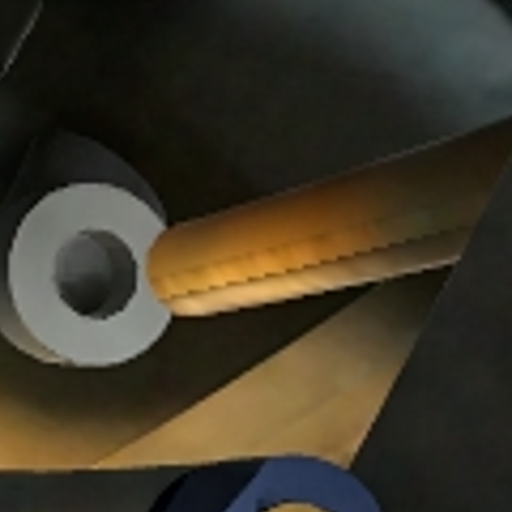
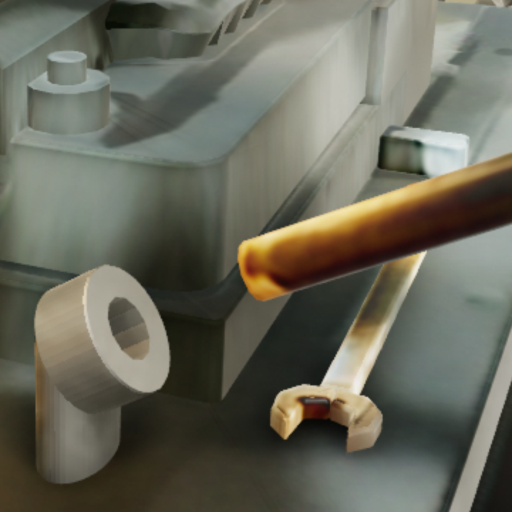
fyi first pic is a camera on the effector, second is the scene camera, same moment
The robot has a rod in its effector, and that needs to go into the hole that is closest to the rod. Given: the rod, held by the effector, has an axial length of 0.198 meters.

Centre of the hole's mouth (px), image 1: [96, 273]
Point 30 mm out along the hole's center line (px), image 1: [177, 267]
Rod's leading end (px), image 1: [187, 270]
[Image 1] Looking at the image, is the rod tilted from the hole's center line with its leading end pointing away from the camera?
No
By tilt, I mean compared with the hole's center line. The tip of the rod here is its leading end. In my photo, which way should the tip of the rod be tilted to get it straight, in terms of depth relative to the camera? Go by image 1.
Away from the camera
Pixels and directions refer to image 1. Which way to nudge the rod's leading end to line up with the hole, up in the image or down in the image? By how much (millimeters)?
0.6 mm up
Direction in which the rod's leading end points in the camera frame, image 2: [-0.80, 0.31, 0.51]
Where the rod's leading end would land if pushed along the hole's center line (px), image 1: [96, 277]
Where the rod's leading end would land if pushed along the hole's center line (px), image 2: [127, 327]
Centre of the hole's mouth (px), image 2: [129, 328]
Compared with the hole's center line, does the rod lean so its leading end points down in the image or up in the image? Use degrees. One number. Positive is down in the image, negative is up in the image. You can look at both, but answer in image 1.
4
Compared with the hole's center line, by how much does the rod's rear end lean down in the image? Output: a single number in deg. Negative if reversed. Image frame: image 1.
-4
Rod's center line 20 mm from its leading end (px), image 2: [341, 242]
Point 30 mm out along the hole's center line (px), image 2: [242, 278]
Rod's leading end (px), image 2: [253, 271]
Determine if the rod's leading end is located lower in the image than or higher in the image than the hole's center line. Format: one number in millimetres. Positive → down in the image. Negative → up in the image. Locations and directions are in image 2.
-0.4
